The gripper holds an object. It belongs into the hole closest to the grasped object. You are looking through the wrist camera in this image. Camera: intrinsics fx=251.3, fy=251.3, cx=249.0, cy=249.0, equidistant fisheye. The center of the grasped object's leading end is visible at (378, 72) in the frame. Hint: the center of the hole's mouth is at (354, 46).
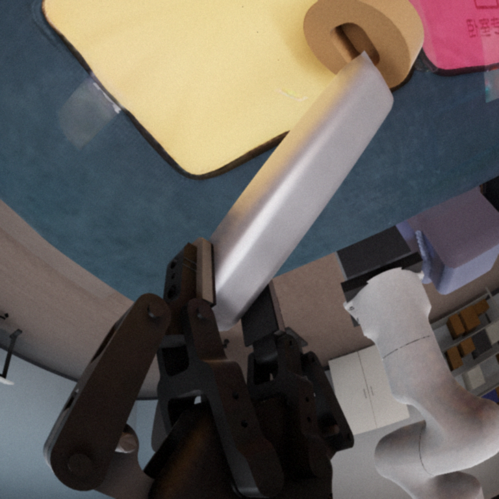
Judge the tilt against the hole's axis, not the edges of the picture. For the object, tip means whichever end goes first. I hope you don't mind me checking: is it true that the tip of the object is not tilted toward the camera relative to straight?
No
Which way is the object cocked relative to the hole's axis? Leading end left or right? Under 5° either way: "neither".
neither
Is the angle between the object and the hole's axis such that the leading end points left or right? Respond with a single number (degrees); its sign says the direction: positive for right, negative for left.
2
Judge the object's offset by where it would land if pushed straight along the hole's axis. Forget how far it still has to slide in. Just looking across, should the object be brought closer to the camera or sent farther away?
farther away
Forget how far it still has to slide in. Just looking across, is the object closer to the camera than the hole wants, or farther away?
closer
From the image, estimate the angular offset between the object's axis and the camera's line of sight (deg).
46
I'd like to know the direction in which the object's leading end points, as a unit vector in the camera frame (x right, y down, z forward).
[0.59, -0.80, -0.10]
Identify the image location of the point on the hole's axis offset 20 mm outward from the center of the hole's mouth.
(342, 60)
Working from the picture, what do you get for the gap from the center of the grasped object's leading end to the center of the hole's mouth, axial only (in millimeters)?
17.3
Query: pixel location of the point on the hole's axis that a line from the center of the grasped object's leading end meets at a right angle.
(344, 58)
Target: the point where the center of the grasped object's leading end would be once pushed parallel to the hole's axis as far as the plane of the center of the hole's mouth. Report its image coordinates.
(386, 59)
